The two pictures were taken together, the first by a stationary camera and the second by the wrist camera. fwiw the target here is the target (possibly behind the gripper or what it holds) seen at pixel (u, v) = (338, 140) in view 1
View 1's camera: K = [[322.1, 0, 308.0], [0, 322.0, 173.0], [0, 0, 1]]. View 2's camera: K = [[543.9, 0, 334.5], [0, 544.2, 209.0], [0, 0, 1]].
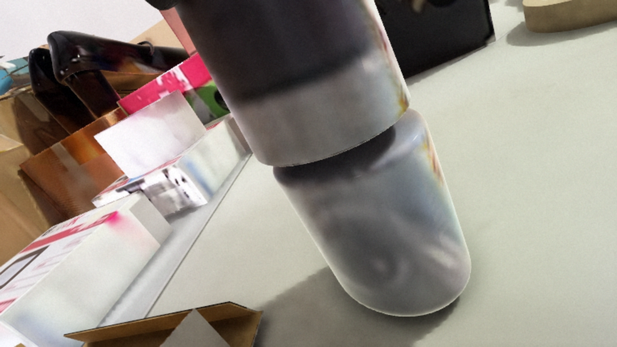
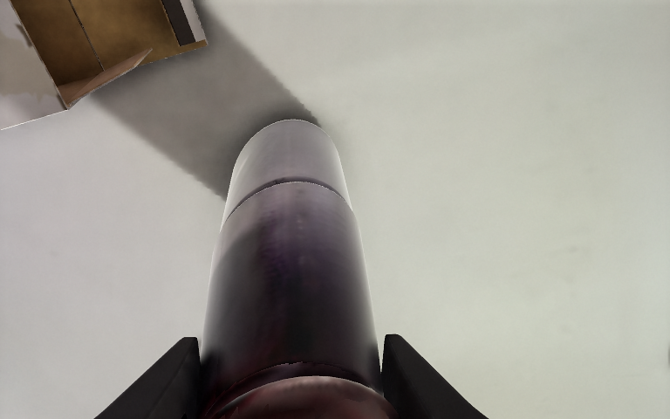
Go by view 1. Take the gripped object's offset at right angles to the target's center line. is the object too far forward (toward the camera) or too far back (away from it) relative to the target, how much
too far back, 1.0 mm

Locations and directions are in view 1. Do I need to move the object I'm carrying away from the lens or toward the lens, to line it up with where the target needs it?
I need to move it toward the lens.

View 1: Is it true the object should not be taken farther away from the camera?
Yes

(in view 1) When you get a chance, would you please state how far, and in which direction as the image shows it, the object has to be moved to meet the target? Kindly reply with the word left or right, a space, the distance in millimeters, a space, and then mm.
right 1.5 mm
